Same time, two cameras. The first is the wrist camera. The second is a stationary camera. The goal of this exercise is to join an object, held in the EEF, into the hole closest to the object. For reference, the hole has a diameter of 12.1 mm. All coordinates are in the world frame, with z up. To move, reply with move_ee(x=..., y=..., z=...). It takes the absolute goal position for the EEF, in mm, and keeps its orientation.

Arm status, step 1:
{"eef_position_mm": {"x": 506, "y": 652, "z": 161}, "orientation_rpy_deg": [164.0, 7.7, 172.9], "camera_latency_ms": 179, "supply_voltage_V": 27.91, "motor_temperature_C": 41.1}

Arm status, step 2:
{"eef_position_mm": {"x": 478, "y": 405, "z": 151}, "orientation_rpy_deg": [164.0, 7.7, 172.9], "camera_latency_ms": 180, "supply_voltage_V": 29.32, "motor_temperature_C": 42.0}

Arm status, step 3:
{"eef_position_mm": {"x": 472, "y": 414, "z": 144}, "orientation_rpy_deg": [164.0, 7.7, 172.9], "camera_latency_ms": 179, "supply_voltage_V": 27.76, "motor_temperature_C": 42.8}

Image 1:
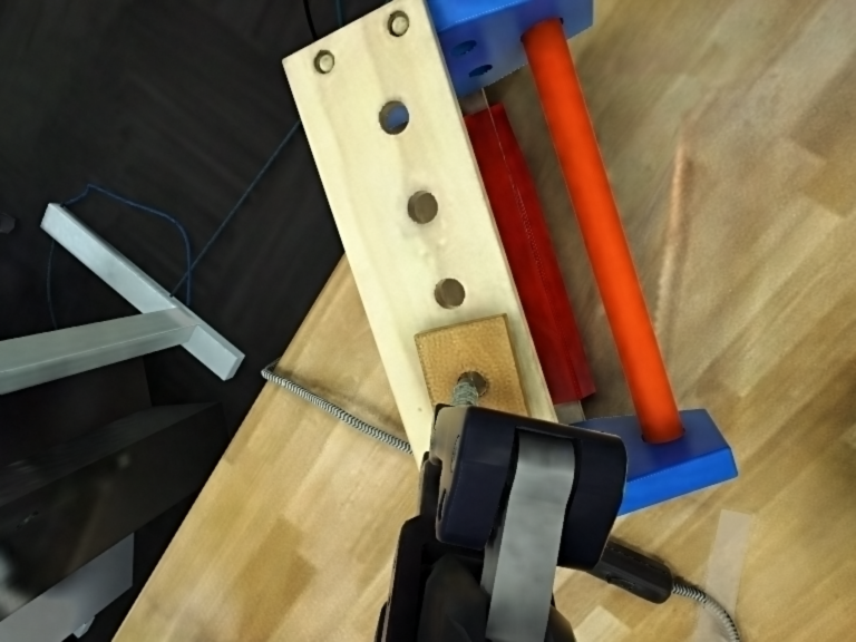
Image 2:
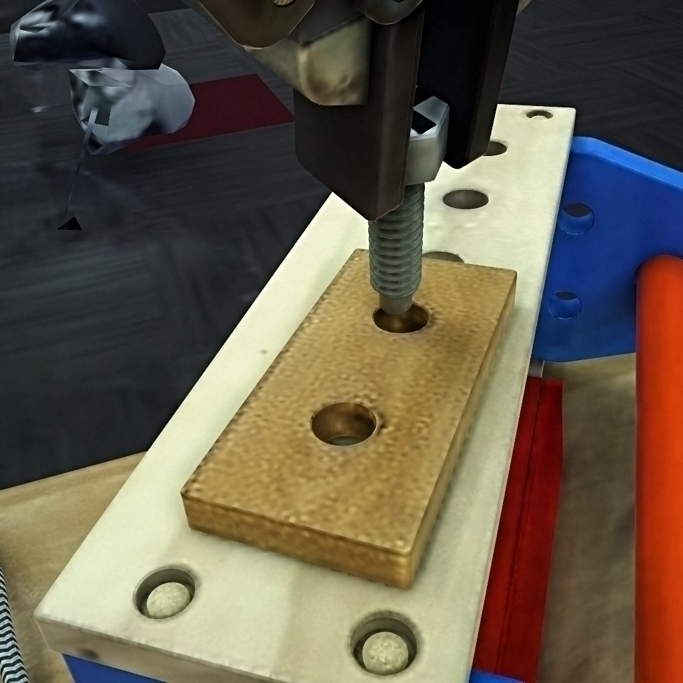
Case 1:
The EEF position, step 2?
{"x": 478, "y": 405, "z": 151}
